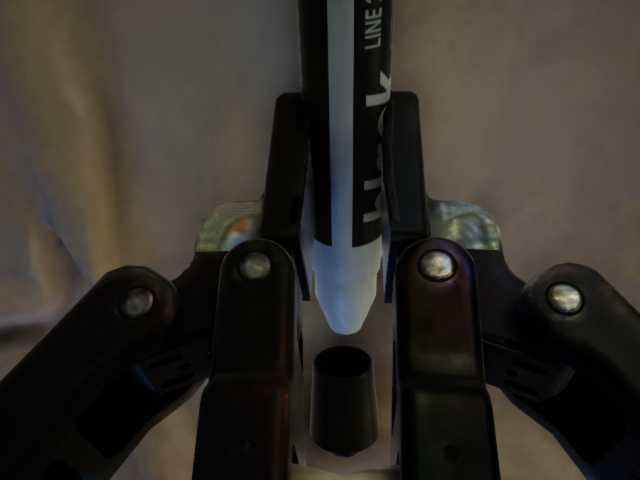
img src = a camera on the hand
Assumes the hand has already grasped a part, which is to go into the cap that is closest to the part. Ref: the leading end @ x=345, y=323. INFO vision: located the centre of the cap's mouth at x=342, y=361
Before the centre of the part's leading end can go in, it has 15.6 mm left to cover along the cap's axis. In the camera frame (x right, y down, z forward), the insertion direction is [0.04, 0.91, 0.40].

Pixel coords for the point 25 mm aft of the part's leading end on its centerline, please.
x=345, y=239
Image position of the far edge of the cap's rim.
x=342, y=346
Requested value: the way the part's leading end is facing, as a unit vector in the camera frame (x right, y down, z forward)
[0.02, 0.83, 0.56]
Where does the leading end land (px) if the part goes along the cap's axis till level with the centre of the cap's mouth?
x=346, y=375
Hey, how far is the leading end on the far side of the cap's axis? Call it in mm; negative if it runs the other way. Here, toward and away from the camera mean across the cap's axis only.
-6.3
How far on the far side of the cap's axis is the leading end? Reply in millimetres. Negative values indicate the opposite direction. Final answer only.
-6.3
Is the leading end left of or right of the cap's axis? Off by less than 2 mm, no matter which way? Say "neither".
neither
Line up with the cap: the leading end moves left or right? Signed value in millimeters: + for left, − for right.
1.0
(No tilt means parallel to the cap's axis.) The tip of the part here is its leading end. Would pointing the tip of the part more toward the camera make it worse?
No
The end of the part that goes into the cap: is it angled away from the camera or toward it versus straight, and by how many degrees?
Away from the camera, 10°
